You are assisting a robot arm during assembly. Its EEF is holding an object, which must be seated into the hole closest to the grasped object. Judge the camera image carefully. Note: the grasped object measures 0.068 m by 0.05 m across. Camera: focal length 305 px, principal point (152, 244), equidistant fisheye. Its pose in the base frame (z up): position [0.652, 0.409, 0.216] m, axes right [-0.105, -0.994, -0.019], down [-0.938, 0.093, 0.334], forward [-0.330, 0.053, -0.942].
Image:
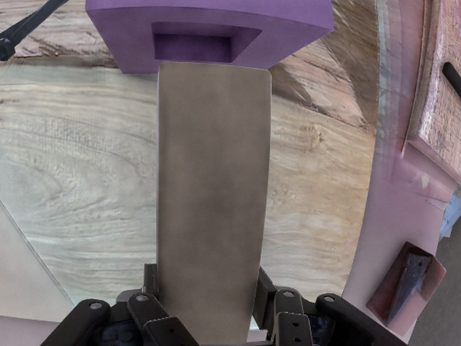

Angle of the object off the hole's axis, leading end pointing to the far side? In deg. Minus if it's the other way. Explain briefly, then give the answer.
If it were straight, the object would be seen about 78° from end-on
It's seen about 78° from end-on
Its tail end leans 78 - 78 = 0°
Final answer: 0

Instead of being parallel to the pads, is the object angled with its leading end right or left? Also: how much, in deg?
0°

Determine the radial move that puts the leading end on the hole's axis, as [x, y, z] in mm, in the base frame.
[0.2, 2.2, -3.1]

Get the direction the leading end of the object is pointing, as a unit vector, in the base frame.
[0.99, -0.11, -0.01]

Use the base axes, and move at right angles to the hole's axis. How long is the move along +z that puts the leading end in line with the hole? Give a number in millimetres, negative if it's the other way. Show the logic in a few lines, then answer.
Move right ≈ -2.6 mm, along [-0.10, -0.98, 0.14]
Move to the far side ≈ 2.8 mm, along [-0.01, -0.14, -0.99]
z: -2.6 × 0.14 + 2.8 × -0.99 = -3.1 mm
Final answer: -3.1

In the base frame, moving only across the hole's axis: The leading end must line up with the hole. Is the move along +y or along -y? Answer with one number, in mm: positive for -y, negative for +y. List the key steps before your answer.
Move right ≈ -2.6 mm, along [-0.10, -0.98, 0.14]
Move to the far side ≈ 2.8 mm, along [-0.01, -0.14, -0.99]
y: -2.6 × -0.98 + 2.8 × -0.14 = 2.2 mm
Final answer: -2.2

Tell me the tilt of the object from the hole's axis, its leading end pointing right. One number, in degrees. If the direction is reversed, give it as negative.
0

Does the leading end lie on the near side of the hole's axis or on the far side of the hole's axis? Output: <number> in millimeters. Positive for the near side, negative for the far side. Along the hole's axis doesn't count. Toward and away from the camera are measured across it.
2.8

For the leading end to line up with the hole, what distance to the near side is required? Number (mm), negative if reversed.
-2.8

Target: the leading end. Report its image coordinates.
(204, 78)

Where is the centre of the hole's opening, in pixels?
(199, 45)

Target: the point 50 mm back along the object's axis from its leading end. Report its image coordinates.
(203, 169)

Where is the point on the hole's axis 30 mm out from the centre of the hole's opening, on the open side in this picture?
(199, 96)

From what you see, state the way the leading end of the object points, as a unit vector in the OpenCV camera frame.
[0.00, -0.95, -0.32]

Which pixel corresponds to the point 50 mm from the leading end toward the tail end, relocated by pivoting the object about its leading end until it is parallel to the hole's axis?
(203, 169)

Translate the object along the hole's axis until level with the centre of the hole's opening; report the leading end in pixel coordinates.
(204, 43)
